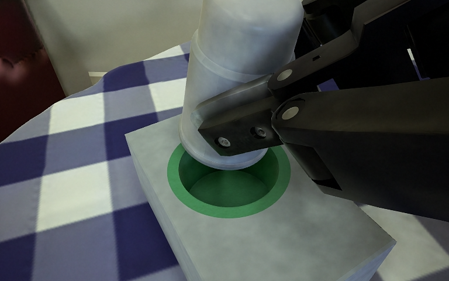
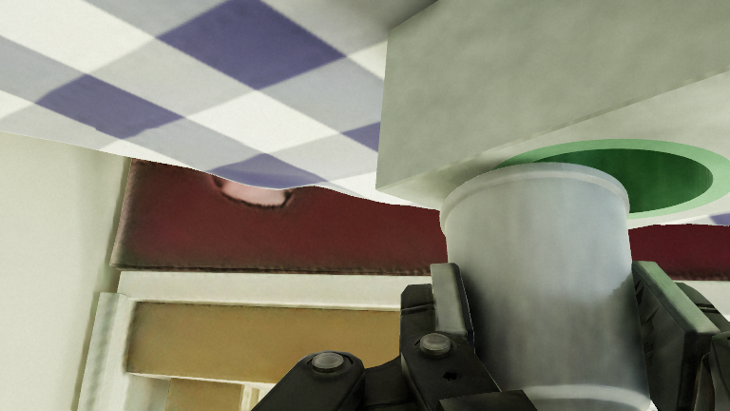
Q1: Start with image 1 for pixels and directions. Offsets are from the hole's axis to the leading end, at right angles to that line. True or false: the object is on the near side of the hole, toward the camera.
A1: False
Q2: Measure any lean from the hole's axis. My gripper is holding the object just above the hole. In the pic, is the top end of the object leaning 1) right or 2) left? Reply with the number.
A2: 1
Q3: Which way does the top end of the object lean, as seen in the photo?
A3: Right
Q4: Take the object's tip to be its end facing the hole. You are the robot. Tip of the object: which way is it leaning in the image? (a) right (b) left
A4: b
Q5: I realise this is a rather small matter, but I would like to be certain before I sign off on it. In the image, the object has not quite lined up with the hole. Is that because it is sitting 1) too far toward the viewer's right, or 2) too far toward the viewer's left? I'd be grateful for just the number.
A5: 2
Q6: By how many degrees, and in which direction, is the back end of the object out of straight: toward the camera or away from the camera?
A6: 8.2°, toward the camera
